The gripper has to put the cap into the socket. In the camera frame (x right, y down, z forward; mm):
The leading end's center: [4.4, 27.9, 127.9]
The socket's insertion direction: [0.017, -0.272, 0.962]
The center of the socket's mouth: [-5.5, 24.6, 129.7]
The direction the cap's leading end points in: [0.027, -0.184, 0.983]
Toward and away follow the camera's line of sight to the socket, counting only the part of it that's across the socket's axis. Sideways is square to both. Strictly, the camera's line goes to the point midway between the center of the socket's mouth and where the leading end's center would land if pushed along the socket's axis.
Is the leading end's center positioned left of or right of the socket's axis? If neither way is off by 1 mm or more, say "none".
right
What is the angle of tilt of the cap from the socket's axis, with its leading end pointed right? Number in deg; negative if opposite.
0.8
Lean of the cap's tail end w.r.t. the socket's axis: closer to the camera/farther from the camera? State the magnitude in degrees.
closer, 5.1 deg
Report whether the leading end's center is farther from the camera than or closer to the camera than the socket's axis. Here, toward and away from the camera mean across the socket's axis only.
farther
